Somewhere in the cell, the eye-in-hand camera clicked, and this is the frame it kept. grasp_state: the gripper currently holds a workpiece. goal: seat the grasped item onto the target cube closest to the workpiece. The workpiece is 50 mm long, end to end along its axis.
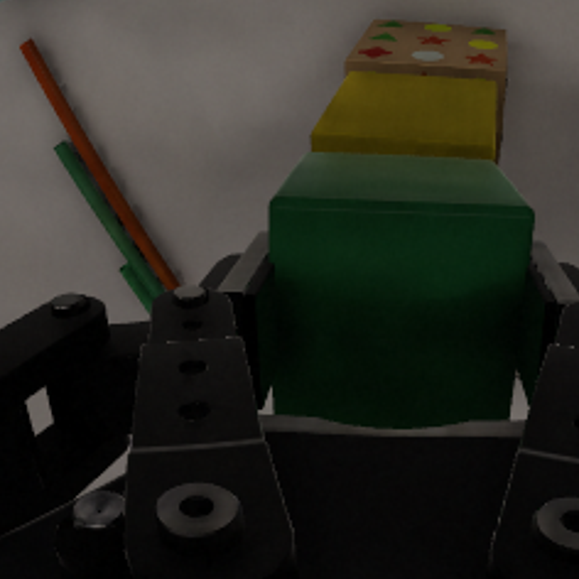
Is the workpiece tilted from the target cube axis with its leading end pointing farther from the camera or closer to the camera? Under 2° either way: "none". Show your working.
Leading end at (394, 246)
50 mm back along its center line: (397, 327)
If it were straight, that would be at (358, 385)
The difference has a component of 55.6 px closer to the camera
At about 3.55 px/mm, that's 55.6 / 3.55 = 15.7 mm
Its rear end leans asin(15.7 / 50) = 18° that way, so its leading end points farther from the camera
=> farther
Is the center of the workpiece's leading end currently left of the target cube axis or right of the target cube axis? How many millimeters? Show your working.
Leading end at (394, 246), target cube at (398, 219)
Gap along the axis ≈ 13.0 mm
Pushed straight on, it lands at (401, 219)
Its miss has a component of 3.0 px right
Scale that way ≈ 3.59 px/mm
Offset = 3.0 / 3.59 = 0.8 mm
=> 0.8 mm right
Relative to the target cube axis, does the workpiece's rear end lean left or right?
right
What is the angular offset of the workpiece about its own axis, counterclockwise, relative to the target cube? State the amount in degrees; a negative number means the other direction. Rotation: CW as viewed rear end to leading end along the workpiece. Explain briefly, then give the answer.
Across its leading end, its midline runs from (302, 242) to (486, 249)
Matched to the target cube, that would run from (302, 243) to (486, 248)
So it's rolled about 1° clockwise
=> -1
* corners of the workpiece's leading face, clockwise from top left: (303, 150), (494, 159), (478, 333), (302, 326)
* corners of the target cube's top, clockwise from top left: (308, 131), (496, 146), (480, 297), (317, 280)
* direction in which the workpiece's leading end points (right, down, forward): [-0.02, -0.26, 0.97]
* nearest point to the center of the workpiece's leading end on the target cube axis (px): (391, 245)
